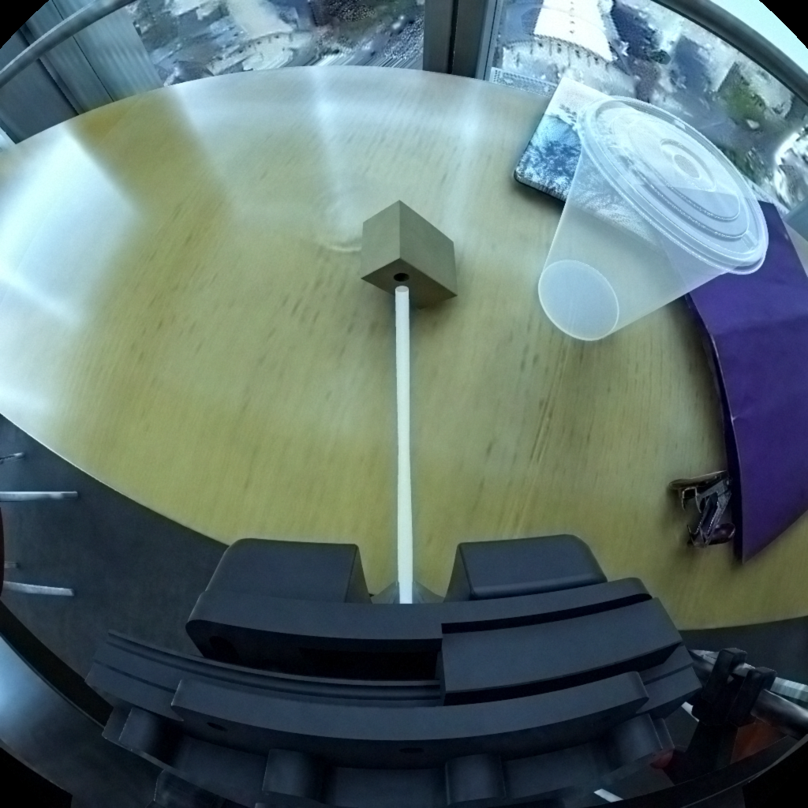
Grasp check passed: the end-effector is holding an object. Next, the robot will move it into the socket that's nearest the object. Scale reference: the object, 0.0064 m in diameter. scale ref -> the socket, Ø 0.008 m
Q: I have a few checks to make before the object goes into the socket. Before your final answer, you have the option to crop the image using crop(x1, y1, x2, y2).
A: crop(360, 250, 470, 360)
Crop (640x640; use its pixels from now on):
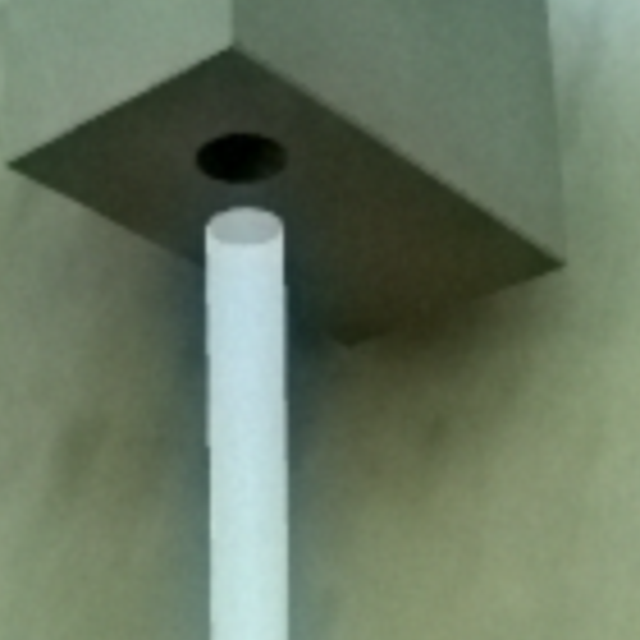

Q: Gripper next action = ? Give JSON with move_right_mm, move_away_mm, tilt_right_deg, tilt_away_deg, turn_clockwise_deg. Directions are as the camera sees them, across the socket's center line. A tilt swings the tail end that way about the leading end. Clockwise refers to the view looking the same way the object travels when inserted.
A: {"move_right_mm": -0.3, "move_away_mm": -3.2, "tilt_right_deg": 0, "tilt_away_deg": 0, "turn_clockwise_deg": 0}
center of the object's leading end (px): (245, 227)
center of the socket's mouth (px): (241, 158)
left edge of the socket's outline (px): (194, 159)
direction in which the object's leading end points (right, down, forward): [-0.01, -0.98, 0.22]
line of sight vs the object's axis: 59°
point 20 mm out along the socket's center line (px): (242, 364)
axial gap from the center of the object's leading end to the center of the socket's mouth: 5 mm
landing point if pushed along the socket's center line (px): (244, 178)
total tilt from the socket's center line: 0°
